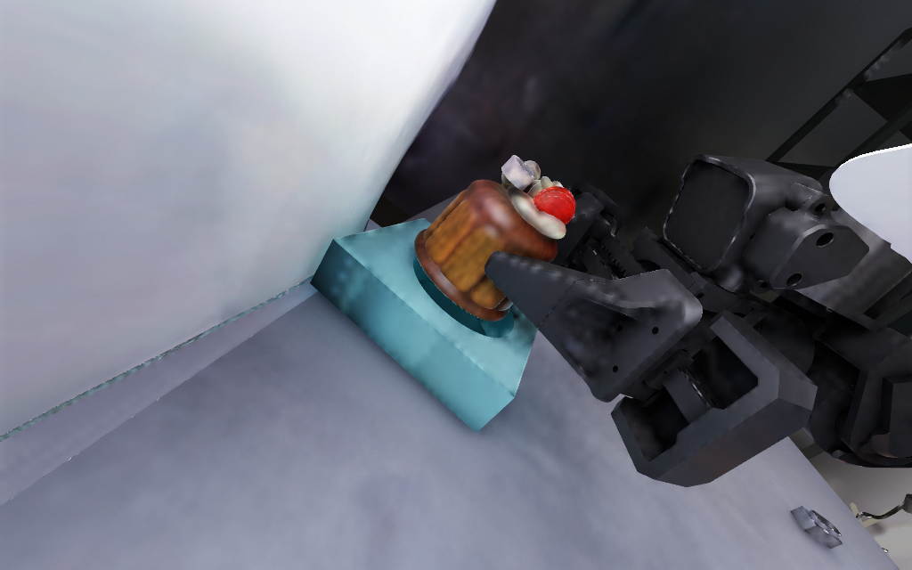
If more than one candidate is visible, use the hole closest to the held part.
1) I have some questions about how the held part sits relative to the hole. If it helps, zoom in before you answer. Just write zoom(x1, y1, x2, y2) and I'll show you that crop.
zoom(340, 110, 600, 370)
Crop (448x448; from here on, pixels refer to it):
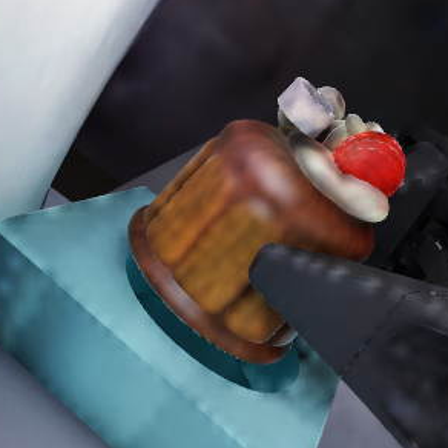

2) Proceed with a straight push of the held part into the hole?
No. Tilt the held part's top 4° left, pivoting on its lower end. Move the held part 6.7 mm right and 2.1 mm toward the camera. Then guide it straight in.
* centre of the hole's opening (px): (216, 310)
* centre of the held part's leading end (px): (208, 284)
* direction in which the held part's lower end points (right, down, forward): [-0.61, 0.66, 0.44]
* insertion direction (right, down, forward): [-0.55, 0.71, 0.43]
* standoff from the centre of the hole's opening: 4.3 mm
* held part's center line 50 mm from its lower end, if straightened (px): (310, 152)
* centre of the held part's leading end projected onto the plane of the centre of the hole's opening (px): (201, 294)
